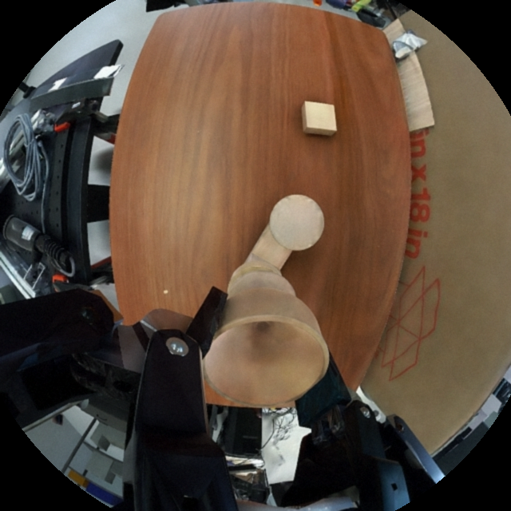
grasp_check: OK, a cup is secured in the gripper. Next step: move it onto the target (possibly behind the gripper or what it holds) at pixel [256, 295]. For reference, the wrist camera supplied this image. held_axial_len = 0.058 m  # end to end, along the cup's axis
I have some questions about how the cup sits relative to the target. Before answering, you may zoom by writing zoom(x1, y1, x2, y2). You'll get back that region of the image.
zoom(190, 230, 360, 400)
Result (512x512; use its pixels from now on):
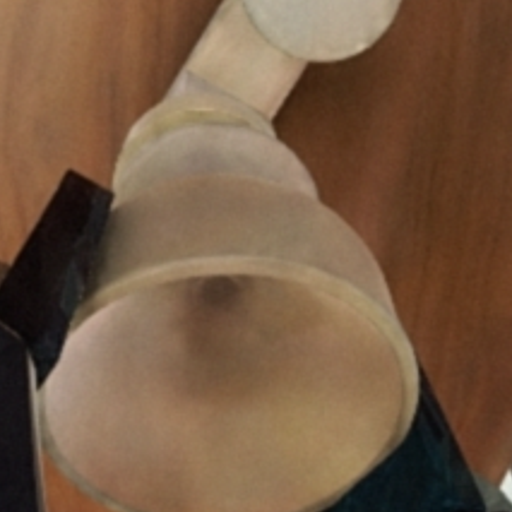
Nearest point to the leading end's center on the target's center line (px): (201, 228)
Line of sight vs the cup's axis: 25°
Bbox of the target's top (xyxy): [112, 109, 290, 272]

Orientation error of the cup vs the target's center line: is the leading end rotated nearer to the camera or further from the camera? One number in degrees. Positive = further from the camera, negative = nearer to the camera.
1

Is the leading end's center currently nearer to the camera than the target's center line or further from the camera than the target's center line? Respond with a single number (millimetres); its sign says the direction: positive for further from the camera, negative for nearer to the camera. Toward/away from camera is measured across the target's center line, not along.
-2

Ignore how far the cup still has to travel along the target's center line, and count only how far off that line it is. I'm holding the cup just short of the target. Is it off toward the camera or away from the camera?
It's off toward the camera.
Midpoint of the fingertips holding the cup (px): (217, 306)
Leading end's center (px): (214, 218)
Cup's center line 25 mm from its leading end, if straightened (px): (218, 285)
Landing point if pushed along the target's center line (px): (213, 187)
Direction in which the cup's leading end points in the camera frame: [0.01, -0.21, 0.98]
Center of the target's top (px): (201, 195)
